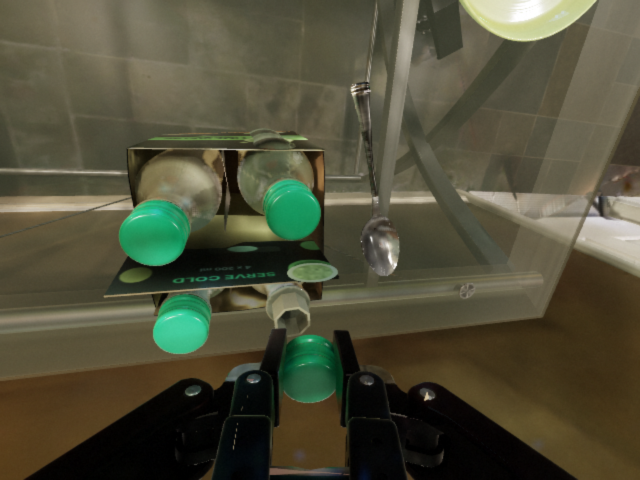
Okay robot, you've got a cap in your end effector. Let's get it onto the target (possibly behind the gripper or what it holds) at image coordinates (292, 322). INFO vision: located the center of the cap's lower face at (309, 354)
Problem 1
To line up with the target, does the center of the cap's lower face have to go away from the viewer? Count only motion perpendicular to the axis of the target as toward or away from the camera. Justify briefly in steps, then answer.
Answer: Leading end at (309, 354), target at (292, 322)
Gap along the axis ≈ 22.3 mm
Pushed straight on, it lands at (300, 324)
Its miss has a component of 4.3 px away from the viewer
Scale that way ≈ 1.46 px/mm
Offset = 4.3 / 1.46 = 2.9 mm
Final answer: no
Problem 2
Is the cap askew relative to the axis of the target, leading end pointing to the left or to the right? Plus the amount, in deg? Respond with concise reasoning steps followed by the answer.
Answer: Leading end at (309, 354)
10 mm back along its center line: (309, 371)
If it were straight, that would be at (314, 370)
The difference has a component of 4.7 px to the left
At about 2.26 px/mm, that's 4.7 / 2.26 = 2.1 mm
Its tail end leans asin(2.1 / 10) = 12° that way, so its leading end points to the right
Final answer: right, 12°
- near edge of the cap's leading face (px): (304, 334)
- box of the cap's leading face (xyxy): [282, 333, 335, 373]
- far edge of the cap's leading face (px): (314, 373)
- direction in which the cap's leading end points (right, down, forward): [-0.03, -0.42, 0.91]
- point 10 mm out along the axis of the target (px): (295, 335)
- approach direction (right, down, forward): [-0.24, -0.40, 0.88]
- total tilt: 12°
